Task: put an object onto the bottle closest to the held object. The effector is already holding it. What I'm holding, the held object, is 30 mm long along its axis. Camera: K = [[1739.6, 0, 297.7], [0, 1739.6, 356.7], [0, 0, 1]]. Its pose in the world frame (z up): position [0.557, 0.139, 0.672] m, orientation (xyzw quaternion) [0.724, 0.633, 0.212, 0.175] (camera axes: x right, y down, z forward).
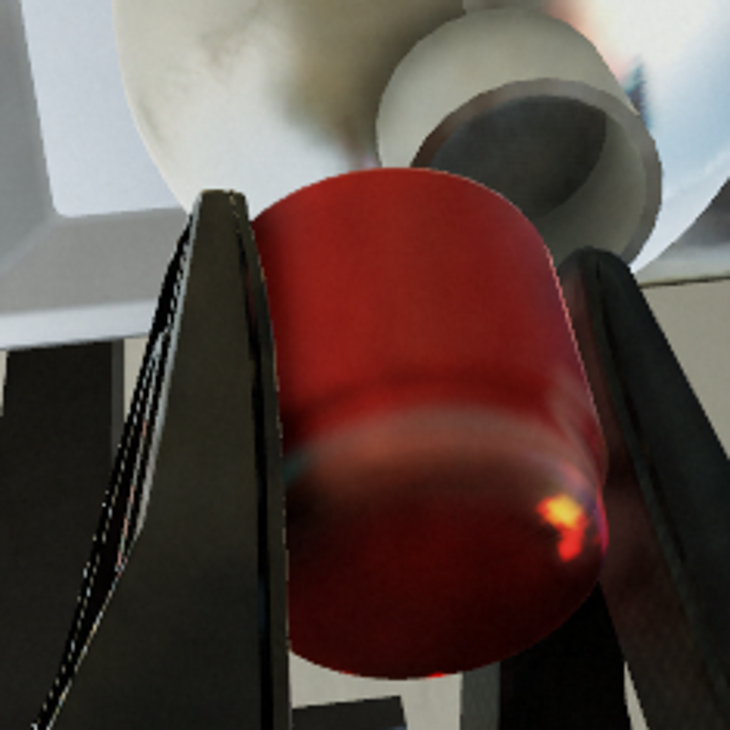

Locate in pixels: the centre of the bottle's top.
(532, 202)
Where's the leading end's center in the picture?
(377, 295)
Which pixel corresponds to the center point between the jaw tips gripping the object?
(386, 273)
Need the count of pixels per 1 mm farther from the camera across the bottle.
10.4
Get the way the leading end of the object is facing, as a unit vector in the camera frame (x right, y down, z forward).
[-0.09, -0.69, 0.72]
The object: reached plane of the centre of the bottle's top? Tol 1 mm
no
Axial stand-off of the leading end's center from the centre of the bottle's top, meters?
0.0083 m
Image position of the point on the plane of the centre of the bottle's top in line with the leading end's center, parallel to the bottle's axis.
(365, 247)
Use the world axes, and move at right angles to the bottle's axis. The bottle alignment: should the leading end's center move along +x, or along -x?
-x
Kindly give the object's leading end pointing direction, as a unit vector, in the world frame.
[-0.22, 0.02, -0.98]
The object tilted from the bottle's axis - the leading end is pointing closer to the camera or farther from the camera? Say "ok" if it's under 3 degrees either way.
closer
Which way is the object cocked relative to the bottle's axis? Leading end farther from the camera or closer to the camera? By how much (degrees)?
closer, 12 degrees
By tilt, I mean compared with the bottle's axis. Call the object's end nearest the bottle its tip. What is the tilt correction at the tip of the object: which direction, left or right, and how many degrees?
Left, 4°
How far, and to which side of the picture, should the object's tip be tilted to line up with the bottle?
4° to the left
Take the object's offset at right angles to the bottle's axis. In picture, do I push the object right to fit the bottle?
Yes
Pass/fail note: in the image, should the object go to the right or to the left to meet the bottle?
To the right
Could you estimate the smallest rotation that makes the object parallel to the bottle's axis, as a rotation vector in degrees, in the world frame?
[-1, -12, 0]
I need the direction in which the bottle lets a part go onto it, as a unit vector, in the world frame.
[0.00, 0.00, -1.00]
